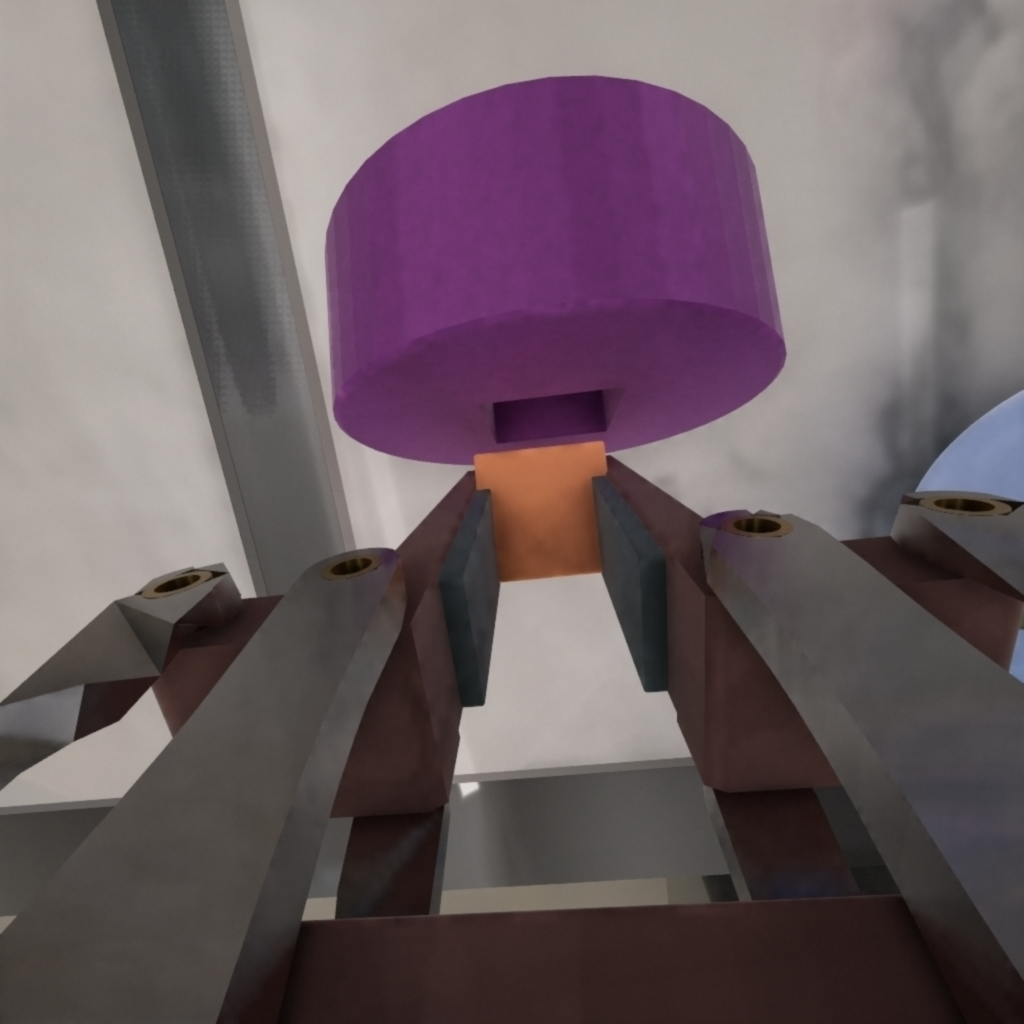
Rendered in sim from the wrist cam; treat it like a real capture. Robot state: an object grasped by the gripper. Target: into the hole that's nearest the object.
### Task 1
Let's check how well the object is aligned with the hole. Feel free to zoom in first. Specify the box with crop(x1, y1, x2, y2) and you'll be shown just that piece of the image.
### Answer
crop(390, 300, 690, 600)
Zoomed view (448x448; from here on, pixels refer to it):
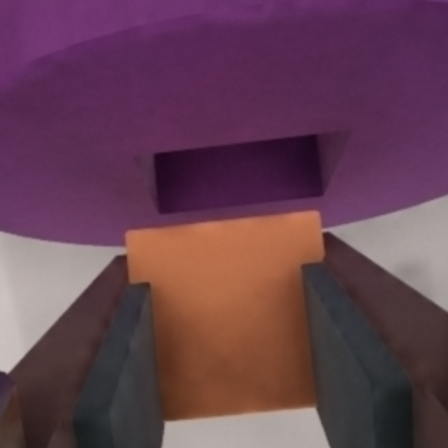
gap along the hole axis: 9 mm
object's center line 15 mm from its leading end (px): (230, 333)
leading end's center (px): (220, 241)

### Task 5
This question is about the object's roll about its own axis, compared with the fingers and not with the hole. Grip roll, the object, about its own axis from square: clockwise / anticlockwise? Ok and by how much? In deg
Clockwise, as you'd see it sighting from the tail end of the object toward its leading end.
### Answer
2° clockwise
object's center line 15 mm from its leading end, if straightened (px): (230, 333)
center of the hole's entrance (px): (240, 178)
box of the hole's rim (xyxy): [132, 129, 353, 214]
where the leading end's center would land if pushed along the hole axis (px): (215, 189)
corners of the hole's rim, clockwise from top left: (132, 155), (353, 129), (323, 196), (159, 214)

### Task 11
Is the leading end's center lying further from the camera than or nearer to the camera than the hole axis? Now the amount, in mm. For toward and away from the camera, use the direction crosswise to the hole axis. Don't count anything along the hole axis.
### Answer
4 mm further
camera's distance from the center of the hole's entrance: 10.8 cm
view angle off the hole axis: 73°

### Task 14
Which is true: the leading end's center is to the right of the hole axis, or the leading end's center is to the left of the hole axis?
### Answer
left

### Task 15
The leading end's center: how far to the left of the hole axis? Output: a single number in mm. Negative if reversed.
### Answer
4

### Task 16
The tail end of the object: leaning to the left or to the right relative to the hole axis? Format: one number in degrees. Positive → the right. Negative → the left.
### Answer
0
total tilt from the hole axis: 0°
